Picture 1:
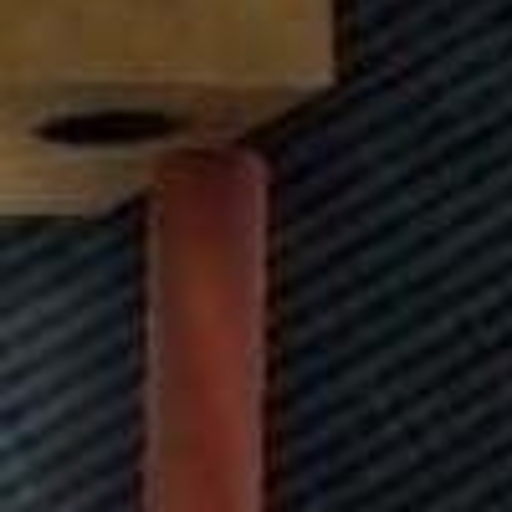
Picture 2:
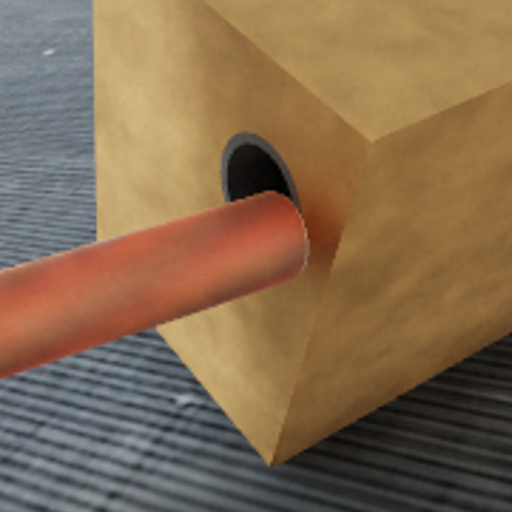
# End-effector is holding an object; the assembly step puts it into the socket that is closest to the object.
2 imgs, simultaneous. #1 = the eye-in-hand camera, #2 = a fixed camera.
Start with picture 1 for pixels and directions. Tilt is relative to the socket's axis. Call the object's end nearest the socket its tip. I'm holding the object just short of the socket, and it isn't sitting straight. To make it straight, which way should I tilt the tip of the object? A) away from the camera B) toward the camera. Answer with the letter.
B
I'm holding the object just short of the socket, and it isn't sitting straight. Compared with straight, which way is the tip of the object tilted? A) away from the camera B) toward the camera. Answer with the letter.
A
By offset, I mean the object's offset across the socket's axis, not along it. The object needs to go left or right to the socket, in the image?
Left
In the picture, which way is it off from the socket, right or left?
right
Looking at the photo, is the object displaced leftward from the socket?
No
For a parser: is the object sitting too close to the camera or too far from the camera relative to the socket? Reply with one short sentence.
It is too far from the camera.
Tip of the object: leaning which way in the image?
Right
